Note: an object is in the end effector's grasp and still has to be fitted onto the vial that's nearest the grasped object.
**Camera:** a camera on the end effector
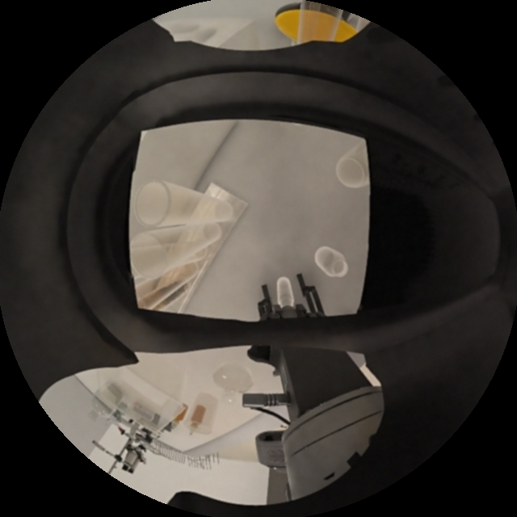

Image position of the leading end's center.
[287, 312]

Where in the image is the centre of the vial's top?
[286, 305]

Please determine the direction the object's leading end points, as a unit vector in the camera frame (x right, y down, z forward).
[-0.04, -0.15, 0.99]

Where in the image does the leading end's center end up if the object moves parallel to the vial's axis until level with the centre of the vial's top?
[286, 311]

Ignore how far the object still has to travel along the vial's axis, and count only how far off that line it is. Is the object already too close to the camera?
No

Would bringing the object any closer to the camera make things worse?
No
